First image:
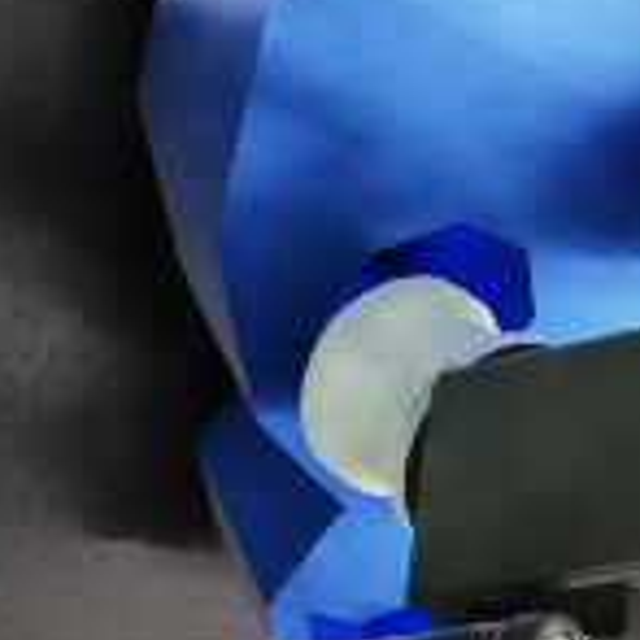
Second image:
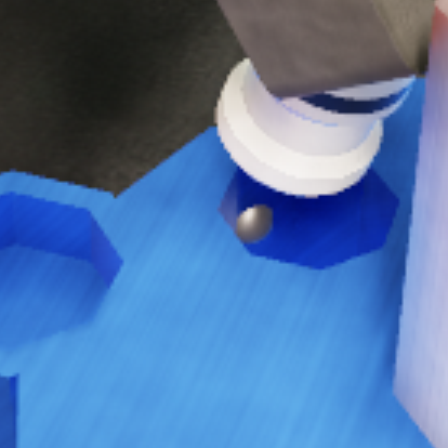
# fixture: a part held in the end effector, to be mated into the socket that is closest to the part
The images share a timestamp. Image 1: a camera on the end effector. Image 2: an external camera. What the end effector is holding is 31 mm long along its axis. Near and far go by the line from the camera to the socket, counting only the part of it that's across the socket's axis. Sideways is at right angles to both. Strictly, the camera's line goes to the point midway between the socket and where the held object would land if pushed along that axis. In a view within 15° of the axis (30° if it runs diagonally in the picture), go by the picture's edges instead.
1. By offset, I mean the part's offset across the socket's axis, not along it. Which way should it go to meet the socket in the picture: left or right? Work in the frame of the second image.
Right

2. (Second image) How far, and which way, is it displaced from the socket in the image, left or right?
2.4 mm left

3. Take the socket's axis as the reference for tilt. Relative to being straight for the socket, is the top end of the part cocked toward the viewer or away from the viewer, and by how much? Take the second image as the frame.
Toward the viewer, 9.3°

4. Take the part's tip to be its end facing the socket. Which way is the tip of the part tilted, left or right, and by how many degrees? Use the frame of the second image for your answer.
Left, 14.8 degrees

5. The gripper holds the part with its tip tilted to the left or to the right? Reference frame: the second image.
The tip is tilted to the left.

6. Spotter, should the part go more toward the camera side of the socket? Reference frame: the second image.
Yes
